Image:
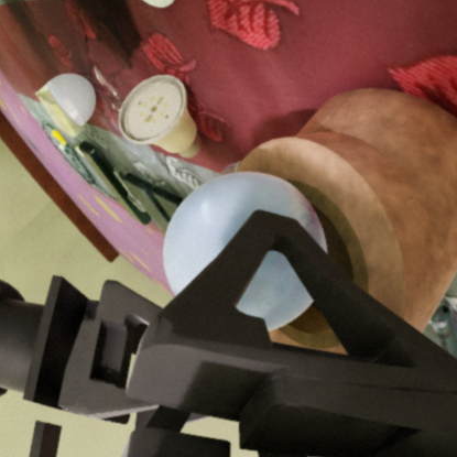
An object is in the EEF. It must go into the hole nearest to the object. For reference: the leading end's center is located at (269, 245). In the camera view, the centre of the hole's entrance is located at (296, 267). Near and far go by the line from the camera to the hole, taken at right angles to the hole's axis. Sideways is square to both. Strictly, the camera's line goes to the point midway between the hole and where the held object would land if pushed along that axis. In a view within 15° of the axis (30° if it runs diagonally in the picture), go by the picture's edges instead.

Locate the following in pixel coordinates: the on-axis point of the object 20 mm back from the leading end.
(229, 258)
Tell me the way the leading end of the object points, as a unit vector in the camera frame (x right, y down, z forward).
[0.73, -0.08, 0.68]
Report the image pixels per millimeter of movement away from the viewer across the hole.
1.5
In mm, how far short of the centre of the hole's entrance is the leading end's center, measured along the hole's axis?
16.2 mm
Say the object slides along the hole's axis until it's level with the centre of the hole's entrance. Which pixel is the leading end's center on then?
(299, 235)
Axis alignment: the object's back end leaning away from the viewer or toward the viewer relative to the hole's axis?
Toward
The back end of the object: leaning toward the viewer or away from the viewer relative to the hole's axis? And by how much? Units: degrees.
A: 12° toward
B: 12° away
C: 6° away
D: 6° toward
D
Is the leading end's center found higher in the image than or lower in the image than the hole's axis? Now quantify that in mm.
11.9 mm higher
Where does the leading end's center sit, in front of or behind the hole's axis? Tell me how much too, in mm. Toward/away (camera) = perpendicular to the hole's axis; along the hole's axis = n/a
8.6 mm in front
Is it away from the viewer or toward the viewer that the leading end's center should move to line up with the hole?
Away
